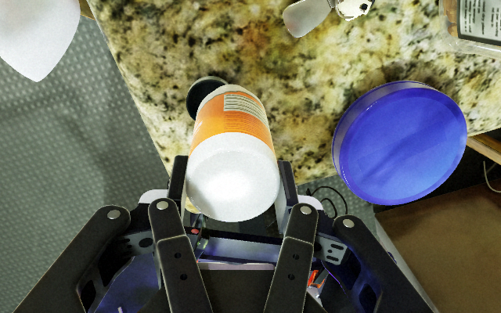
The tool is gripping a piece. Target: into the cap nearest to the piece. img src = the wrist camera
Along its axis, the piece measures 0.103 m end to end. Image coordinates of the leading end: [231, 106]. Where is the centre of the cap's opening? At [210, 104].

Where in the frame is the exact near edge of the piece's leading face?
[232, 84]
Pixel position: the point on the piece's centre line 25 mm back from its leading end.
[231, 121]
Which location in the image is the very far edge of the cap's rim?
[210, 126]
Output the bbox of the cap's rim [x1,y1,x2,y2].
[187, 81, 234, 126]
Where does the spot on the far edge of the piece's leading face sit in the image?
[230, 127]
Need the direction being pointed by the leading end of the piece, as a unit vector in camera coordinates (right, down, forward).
[-0.06, -0.54, 0.84]
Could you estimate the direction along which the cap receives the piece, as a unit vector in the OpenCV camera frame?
[-0.07, -0.44, 0.90]
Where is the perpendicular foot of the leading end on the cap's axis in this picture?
[210, 107]
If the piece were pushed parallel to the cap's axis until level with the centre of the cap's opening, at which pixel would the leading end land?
[231, 103]
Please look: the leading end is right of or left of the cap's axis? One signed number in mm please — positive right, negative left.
16.0
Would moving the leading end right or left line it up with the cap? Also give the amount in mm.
16.0 mm left
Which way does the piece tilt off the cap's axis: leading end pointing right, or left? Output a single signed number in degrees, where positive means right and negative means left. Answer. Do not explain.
0
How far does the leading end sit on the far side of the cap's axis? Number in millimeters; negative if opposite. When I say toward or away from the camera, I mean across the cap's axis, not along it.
-1.1
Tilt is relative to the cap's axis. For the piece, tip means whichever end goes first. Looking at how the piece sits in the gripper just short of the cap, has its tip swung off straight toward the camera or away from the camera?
Its tip has swung 6° toward the camera.
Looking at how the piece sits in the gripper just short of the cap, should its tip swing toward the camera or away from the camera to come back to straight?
Its tip should swing 6° away from the camera.
